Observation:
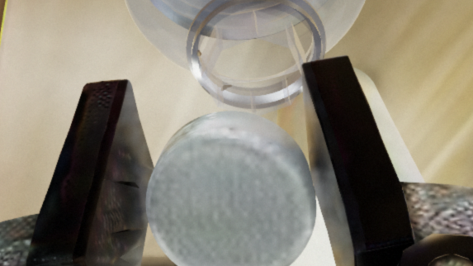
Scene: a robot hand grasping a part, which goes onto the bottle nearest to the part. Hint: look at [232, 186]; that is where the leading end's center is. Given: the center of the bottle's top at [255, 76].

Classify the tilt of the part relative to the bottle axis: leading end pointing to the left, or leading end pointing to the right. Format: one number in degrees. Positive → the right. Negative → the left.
1
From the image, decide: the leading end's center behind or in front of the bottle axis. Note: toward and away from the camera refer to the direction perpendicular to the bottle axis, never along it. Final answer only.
in front
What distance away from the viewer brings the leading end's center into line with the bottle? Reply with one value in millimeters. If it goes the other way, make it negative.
2
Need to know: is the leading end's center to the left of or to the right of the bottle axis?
left
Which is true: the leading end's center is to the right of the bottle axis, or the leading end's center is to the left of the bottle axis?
left
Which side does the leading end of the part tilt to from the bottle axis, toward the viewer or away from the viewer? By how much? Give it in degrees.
22° away
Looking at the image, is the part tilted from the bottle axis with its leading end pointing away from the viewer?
yes
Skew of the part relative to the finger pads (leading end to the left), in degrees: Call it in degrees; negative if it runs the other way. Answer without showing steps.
1
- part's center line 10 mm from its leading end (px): [231, 214]
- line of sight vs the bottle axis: 37°
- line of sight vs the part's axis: 25°
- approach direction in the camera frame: [0.00, -0.68, 0.73]
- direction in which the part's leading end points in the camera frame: [0.07, -0.37, 0.93]
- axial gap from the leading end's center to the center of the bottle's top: 31 mm
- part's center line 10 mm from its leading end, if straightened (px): [235, 233]
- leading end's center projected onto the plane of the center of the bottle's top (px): [226, 71]
